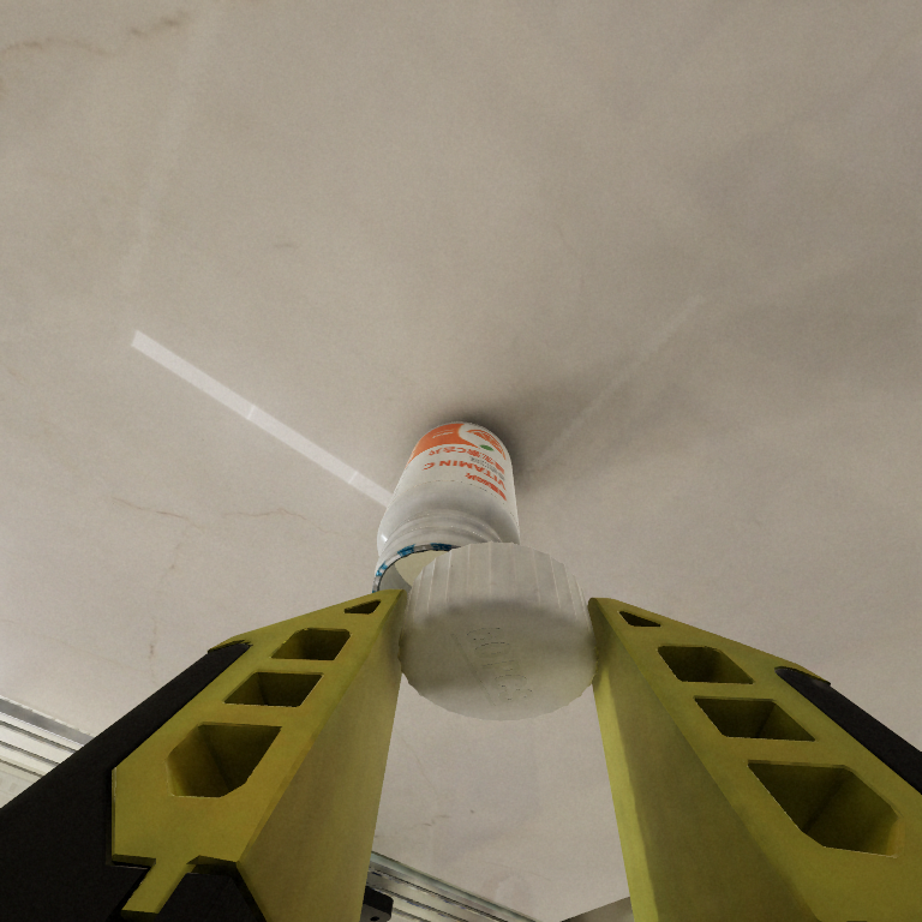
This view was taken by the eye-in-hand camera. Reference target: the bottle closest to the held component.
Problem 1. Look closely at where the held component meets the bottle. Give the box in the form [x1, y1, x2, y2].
[290, 430, 700, 840]
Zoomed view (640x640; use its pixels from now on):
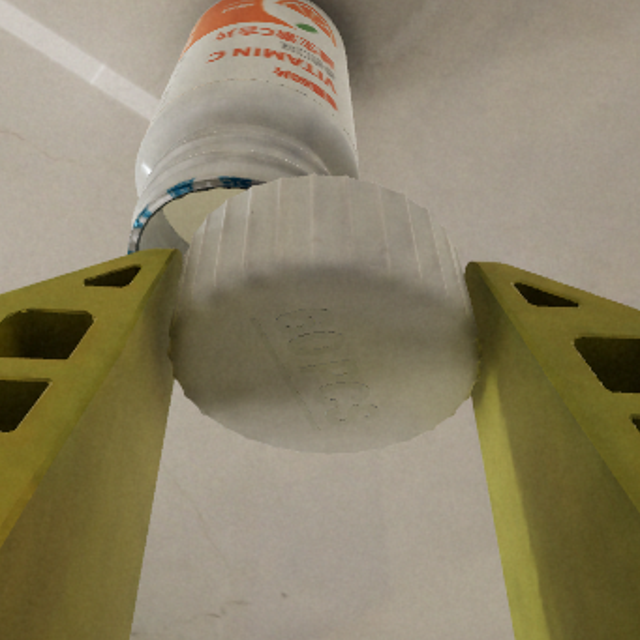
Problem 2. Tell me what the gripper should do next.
Tilt the held component's tail end 3° towards the camera, pivoting on its leading end. Shift the held component 13.7 mm left and 3.5 mm away from the camera. Then guide it straight on.
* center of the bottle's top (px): (234, 266)
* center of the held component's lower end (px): (320, 278)
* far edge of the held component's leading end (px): (309, 363)
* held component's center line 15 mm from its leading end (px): (322, 370)
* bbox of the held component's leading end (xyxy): [185, 172, 459, 363]
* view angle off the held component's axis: 49°
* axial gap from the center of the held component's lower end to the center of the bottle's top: 4.2 mm
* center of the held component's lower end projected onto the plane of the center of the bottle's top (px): (319, 258)
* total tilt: 3°
